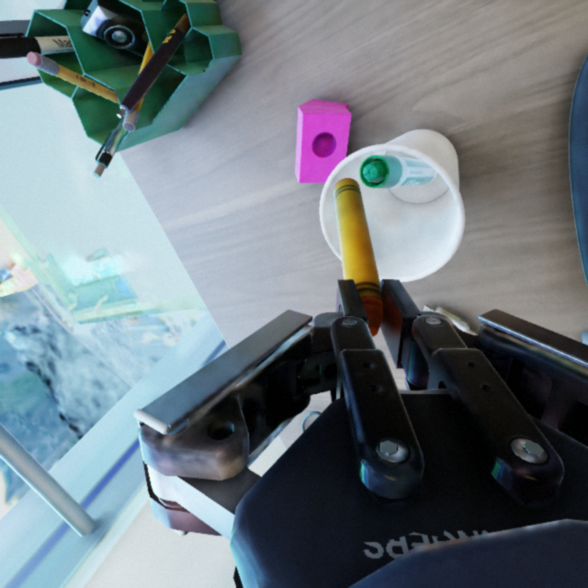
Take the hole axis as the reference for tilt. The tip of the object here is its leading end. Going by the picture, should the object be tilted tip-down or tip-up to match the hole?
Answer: tip-down

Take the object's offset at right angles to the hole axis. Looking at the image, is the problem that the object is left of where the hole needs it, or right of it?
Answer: It's left of it.

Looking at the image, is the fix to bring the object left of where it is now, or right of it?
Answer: The fix is to bring it right.

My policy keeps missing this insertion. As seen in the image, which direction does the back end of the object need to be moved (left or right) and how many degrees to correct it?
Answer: Right, 9.2 degrees
